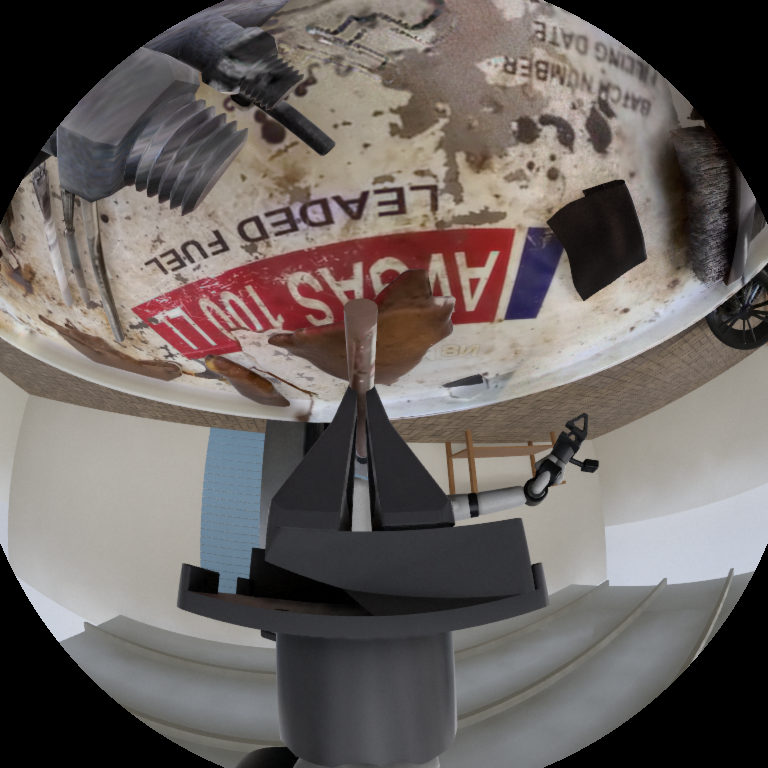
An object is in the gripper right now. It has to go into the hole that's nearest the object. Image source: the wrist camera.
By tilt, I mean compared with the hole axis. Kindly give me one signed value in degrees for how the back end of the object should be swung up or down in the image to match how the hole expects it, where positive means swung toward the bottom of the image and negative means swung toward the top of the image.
+14°
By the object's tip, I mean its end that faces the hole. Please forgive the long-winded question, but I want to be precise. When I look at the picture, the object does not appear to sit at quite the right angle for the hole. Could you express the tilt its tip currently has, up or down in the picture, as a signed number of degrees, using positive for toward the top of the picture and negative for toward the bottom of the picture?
-14°
